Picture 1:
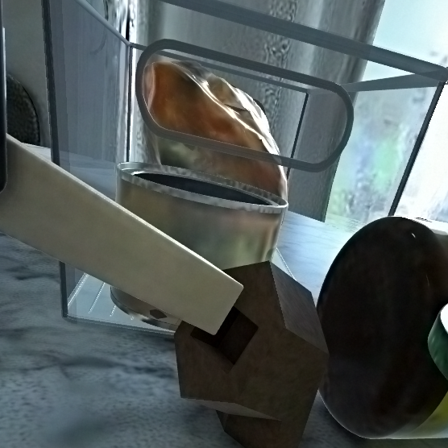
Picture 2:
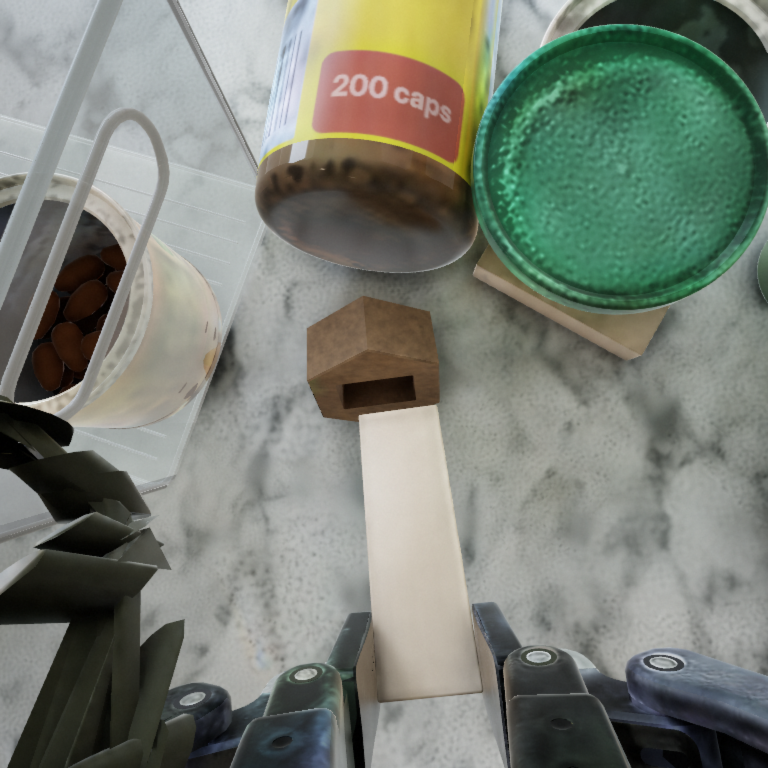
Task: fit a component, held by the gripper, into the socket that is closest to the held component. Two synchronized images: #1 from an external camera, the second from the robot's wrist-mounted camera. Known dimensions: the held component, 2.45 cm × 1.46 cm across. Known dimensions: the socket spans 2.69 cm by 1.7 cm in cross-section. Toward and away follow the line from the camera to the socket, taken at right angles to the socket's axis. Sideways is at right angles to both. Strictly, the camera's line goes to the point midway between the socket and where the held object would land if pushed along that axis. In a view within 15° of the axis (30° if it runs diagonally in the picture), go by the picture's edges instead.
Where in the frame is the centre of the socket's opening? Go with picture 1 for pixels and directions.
(221, 331)
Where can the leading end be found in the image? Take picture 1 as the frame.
(208, 294)
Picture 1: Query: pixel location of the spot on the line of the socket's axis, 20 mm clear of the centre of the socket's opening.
(171, 305)
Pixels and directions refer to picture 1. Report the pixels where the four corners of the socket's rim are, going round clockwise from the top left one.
(216, 291), (259, 327), (227, 375), (189, 335)
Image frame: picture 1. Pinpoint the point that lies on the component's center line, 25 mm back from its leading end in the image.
(130, 250)
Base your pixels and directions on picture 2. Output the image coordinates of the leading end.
(399, 419)
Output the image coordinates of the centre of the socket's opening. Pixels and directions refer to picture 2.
(377, 393)
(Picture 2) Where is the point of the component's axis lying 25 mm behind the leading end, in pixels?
(408, 494)
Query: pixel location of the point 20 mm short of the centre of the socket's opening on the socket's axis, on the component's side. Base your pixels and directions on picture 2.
(382, 444)
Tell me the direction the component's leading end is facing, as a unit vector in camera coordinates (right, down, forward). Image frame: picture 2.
[-0.09, -0.85, 0.53]
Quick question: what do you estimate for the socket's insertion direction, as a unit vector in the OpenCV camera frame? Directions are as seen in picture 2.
[-0.09, -0.84, 0.54]
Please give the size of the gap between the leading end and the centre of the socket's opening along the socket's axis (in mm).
16.3 mm
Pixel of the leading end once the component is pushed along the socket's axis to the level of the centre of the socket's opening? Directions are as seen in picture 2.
(394, 377)
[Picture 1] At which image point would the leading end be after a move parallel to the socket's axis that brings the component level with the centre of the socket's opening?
(247, 317)
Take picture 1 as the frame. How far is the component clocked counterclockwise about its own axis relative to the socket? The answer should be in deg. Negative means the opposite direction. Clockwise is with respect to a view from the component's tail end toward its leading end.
1
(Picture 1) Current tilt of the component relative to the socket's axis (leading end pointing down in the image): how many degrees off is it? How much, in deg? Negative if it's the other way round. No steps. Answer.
-1
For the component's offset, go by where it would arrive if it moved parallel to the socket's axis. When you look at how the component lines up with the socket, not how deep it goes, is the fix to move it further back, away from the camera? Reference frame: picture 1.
Yes
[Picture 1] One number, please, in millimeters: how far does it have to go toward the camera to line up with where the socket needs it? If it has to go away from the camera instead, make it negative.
-8.1 mm
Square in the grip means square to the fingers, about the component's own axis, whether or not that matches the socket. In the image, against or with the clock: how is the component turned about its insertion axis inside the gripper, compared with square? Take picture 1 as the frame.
against the clock
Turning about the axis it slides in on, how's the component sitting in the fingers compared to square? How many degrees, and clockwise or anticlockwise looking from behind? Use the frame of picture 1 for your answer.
2 degrees anticlockwise
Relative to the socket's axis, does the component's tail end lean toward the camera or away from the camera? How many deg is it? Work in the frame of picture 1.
0°
